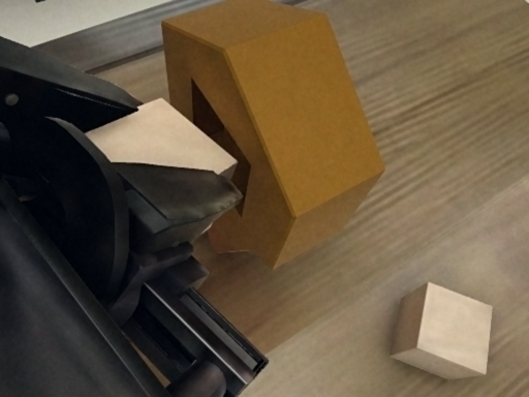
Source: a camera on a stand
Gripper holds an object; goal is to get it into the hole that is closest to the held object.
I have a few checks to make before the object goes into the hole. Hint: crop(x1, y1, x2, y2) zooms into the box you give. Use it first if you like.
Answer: crop(80, 10, 360, 290)
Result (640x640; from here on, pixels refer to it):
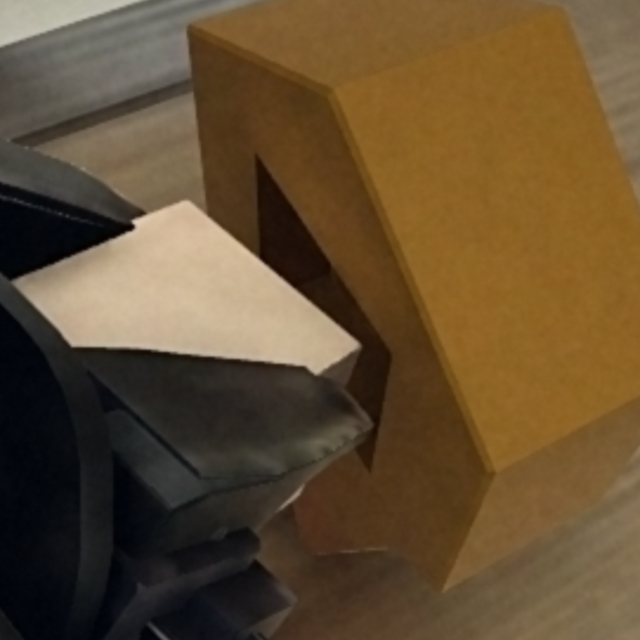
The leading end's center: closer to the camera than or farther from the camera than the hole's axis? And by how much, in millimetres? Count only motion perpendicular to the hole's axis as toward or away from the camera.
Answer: 0.1 mm farther
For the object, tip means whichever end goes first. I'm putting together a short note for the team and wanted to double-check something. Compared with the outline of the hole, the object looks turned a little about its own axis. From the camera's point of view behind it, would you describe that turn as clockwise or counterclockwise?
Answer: Counterclockwise
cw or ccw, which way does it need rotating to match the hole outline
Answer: cw
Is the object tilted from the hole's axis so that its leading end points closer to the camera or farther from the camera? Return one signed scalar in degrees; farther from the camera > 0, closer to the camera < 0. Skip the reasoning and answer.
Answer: 25
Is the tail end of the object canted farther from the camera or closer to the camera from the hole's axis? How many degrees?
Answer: 25 deg closer
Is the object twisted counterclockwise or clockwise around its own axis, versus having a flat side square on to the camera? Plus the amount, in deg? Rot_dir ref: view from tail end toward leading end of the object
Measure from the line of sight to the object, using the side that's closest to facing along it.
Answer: 29 deg counterclockwise
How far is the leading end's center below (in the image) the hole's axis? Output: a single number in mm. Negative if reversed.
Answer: 0.0
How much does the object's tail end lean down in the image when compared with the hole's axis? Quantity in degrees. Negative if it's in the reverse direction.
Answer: 4
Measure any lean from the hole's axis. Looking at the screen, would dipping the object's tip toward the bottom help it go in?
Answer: Yes
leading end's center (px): [247, 354]
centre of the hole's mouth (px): [316, 324]
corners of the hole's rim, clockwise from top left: [255, 151], [392, 354], [370, 474], [261, 302]
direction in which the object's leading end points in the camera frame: [0.58, -0.45, 0.69]
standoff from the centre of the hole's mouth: 9.8 mm
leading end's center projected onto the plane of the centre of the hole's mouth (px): [316, 324]
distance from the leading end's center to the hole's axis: 0.1 mm
